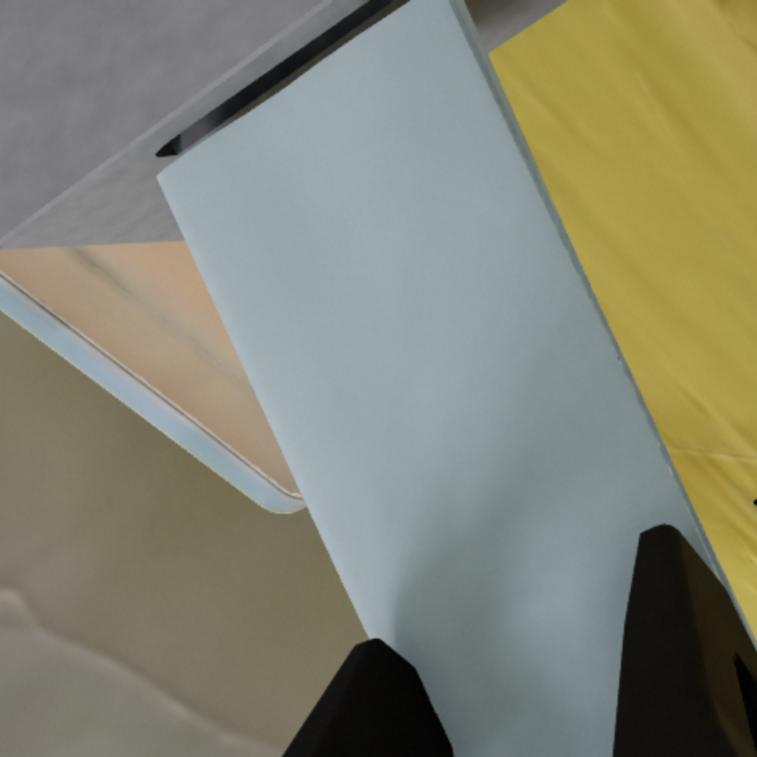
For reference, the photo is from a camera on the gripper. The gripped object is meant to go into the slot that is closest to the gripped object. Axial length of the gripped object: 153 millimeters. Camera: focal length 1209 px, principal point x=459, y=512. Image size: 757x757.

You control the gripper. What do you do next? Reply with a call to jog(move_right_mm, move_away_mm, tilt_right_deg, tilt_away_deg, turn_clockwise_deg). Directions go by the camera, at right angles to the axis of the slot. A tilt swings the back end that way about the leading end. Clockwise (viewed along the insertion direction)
jog(1.6, 3.4, 2, 1, 0)
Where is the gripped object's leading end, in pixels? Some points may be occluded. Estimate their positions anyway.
x=293, y=81
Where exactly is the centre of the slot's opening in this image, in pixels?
x=297, y=59
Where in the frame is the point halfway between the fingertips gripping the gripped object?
x=532, y=613
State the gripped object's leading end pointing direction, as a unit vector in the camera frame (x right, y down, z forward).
[-0.43, -0.90, -0.04]
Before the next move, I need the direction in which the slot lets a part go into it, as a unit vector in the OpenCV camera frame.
[-0.45, -0.89, -0.05]
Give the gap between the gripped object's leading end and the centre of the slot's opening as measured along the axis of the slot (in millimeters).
3
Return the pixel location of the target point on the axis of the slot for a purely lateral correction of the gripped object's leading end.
x=310, y=84
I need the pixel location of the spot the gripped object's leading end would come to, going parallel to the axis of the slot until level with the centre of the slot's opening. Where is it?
x=280, y=56
